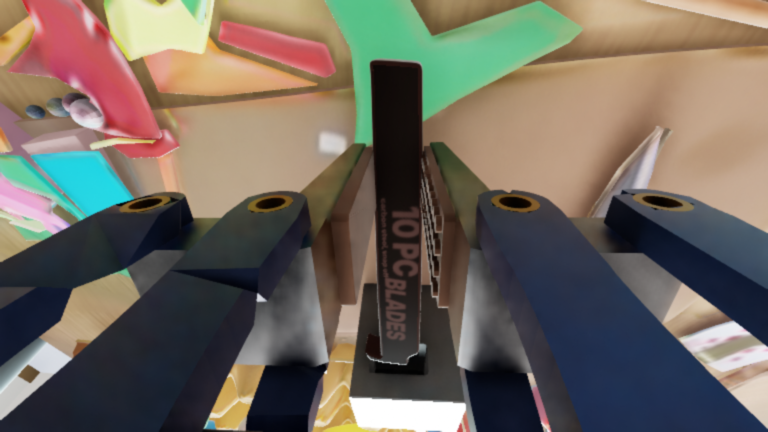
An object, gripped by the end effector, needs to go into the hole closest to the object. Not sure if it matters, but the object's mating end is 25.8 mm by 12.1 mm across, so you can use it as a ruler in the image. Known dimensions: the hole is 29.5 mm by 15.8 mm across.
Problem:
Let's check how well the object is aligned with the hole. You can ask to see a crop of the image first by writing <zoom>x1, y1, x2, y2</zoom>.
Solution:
<zoom>290, 190, 520, 420</zoom>
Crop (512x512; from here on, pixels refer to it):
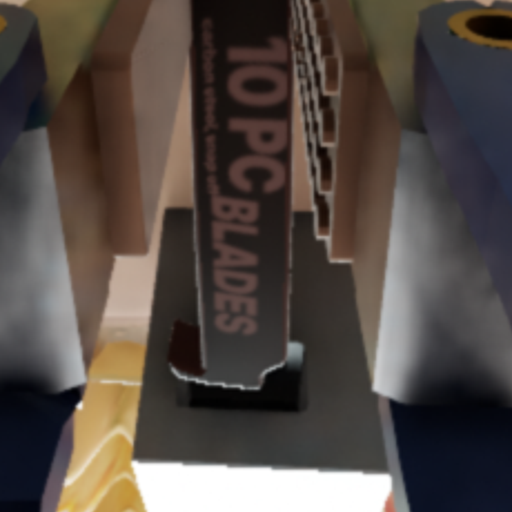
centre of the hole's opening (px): (242, 373)
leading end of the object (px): (229, 365)
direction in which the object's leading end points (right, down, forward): [0.03, 0.87, 0.50]
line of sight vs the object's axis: 35°
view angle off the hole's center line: 24°
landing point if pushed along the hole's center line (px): (229, 373)
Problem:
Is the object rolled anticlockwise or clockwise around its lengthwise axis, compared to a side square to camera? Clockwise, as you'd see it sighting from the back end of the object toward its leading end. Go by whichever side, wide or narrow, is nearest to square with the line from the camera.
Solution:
clockwise
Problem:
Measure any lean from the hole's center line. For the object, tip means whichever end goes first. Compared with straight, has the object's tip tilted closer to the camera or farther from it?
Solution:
Closer to the camera.
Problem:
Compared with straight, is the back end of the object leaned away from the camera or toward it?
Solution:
Away from the camera
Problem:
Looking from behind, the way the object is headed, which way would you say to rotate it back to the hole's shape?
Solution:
Counterclockwise.
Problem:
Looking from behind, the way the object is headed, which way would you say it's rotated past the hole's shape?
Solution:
Clockwise.
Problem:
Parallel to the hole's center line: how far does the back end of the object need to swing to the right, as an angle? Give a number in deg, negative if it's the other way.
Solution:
-1
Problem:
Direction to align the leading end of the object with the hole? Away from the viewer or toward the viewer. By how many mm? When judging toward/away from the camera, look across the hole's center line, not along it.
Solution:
0.2 mm toward
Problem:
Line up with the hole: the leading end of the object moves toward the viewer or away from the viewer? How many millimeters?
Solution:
0.2 mm toward
